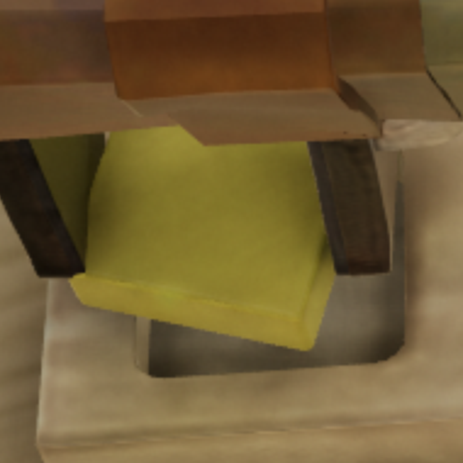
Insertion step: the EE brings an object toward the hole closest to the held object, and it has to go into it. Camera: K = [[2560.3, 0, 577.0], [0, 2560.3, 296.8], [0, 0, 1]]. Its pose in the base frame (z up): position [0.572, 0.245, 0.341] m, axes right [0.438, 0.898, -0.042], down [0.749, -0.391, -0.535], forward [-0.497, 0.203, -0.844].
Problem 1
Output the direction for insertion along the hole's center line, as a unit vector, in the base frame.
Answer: [0.00, 0.00, -1.00]
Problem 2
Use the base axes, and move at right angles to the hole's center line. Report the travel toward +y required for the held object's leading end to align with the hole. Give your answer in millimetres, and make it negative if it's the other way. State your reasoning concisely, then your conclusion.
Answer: Move to the right ≈ 4.6 mm, along [0.17, 0.99, 0.00]
Move further from the camera ≈ -1.7 mm, along [-0.99, 0.17, 0.00]
y: 4.6 × 0.99 + -1.7 × 0.17 = 4.3 mm
Answer: 4.3
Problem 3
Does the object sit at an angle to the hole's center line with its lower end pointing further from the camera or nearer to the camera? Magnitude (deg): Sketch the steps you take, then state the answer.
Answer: If it were straight, the object would be seen about 35° from end-on
It's seen about 28° from end-on
Its rear end leans 35 - 28 = 7° nearer to the camera, so its lower end points further from the camera
Answer: 7° further
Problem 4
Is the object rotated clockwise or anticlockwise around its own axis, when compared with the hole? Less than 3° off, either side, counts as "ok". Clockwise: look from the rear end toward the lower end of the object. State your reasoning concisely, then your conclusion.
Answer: Across its lower end, its midline runs from (113, 206) to (344, 252)
Matched to the hole, that would run from (107, 238) to (348, 220)
So it's rolled about 17° clockwise
Answer: Clockwise
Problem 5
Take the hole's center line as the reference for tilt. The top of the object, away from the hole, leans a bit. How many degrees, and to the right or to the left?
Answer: 3° to the left
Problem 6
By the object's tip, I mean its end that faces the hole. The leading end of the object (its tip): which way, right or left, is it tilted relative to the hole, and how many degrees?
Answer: Right, 3°
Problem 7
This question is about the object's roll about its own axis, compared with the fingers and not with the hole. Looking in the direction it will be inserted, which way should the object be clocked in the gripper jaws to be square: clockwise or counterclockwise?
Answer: Counterclockwise
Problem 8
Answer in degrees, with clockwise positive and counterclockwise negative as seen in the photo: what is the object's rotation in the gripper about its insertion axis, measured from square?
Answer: +14°
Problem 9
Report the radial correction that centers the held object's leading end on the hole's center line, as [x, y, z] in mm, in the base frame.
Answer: [2.4, 4.2, 0.0]
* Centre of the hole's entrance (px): (271, 254)
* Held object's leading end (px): (228, 229)
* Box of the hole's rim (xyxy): [131, 135, 406, 380]
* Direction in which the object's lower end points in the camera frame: [0.05, 0.40, 0.91]
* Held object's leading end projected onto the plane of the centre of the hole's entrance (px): (234, 253)
